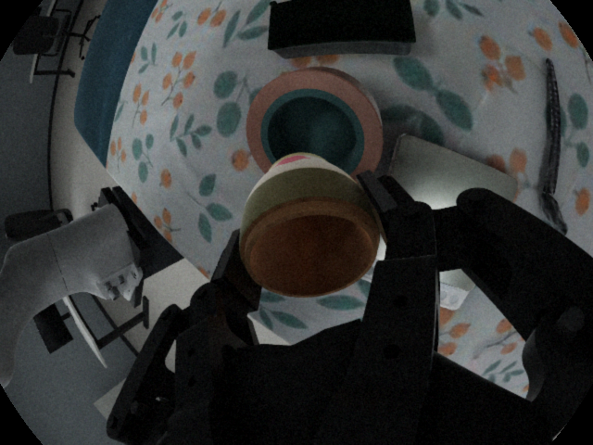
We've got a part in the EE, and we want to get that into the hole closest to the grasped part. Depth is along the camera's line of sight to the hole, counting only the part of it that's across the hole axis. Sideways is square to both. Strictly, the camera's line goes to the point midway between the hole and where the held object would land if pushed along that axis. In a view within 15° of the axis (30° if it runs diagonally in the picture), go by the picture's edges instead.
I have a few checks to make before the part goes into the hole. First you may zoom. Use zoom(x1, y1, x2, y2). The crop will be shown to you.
zoom(170, 70, 430, 330)
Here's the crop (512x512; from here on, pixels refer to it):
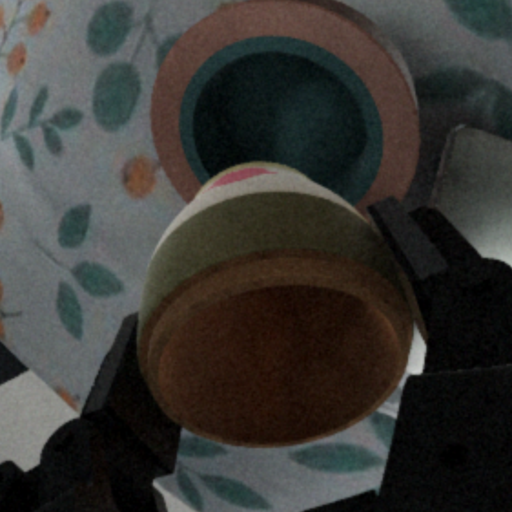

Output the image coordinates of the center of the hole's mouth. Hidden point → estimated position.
(276, 139)

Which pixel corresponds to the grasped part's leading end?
(258, 225)

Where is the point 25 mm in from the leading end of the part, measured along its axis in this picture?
(266, 280)

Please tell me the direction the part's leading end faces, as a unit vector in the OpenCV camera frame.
[-0.07, -0.65, 0.75]

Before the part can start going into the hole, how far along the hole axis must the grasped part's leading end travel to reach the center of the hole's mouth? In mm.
29.7 mm

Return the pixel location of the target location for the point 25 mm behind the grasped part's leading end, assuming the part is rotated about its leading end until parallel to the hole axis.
(230, 280)

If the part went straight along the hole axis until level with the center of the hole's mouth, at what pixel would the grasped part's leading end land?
(282, 178)

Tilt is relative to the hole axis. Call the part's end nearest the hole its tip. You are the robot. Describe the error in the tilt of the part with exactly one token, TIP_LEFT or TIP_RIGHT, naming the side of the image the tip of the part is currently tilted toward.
TIP_LEFT

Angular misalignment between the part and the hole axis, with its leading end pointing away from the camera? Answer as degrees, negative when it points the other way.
10.5

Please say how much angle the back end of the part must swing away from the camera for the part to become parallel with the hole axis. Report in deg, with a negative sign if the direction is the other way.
10.5

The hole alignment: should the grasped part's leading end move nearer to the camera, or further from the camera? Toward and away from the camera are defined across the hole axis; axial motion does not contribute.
Nearer

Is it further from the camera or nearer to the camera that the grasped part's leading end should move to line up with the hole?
Nearer
